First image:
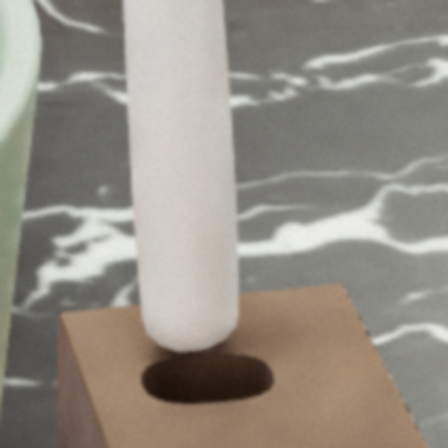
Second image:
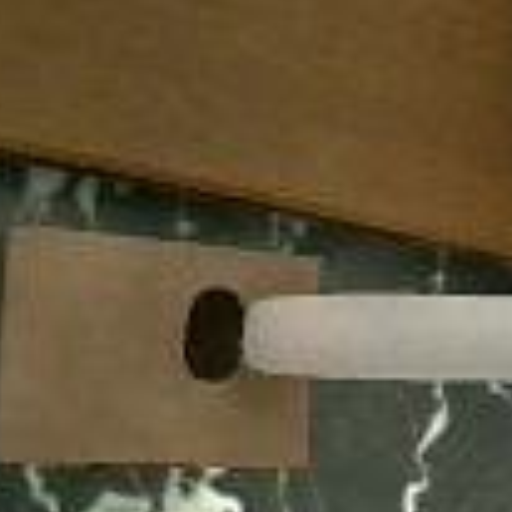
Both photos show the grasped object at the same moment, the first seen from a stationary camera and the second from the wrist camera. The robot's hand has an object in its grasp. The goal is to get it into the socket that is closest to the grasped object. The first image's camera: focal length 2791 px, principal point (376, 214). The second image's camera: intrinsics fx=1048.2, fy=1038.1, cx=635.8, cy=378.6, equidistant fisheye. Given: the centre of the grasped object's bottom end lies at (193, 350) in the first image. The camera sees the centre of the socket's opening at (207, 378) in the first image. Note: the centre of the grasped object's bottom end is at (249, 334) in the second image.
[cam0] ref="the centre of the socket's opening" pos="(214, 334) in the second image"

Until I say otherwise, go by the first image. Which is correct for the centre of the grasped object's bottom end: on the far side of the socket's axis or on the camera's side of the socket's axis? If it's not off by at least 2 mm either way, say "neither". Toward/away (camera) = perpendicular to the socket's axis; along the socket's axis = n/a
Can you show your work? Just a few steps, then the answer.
The first image: leading end at (193, 350), socket at (207, 378)
The second image: leading end at (249, 334), socket at (214, 334)
Let g be the gap along the axis, d the offset away from the first image's camera, and s the offset to the right in the first image
s ≈ -2.1 mm
In the first image it looks 3.8 mm out along the axis: 0.83 g + 0.56 d = 3.8
In the second image it looks 6.5 mm out along the axis: 0.3 g + 0.92 d - 0.24 s = 6.5
Solving: g = 0.2 mm, d = 6.4 mm
Answer: far side
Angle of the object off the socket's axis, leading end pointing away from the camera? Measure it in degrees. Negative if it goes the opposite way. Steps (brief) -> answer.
If it were straight, the object would be seen about 57° from end-on
It's seen about 68° from end-on
Its tail end leans 68 - 57 = 11° away from the camera, so its leading end points towards the camera
Answer: -11
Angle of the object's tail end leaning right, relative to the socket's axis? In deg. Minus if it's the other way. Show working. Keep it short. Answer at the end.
Leading end at (193, 350)
30 mm back along its center line: (180, 140)
If it were straight, that would be at (198, 158)
The difference has a component of 18.9 px left
At about 7.65 px/mm, that's 18.9 / 7.65 = 2.5 mm
Its tail end leans asin(2.5 / 30) = 5° that way, so its leading end points right
Answer: -5
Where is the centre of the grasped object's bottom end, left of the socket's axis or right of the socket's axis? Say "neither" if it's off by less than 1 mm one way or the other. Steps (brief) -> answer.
Leading end at (193, 350), socket at (207, 378)
Gap along the axis ≈ 0.3 mm
Pushed straight in, it lands at (192, 352)
Its miss has a component of 15.7 px left
Scale that way ≈ 7.45 px/mm
Offset = 15.7 / 7.45 = 2.1 mm
Answer: left
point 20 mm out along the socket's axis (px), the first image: (211, 251)
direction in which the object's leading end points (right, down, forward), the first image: [0.03, 0.94, 0.33]
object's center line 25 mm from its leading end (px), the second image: (326, 335)
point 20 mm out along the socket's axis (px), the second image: (250, 337)
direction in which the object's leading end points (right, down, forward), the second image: [-0.80, -0.04, 0.60]
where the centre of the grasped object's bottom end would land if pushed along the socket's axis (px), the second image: (248, 334)
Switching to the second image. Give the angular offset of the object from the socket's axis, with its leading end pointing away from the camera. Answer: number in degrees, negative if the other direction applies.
-12
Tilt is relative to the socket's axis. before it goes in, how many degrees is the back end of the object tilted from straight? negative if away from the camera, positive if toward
-12°
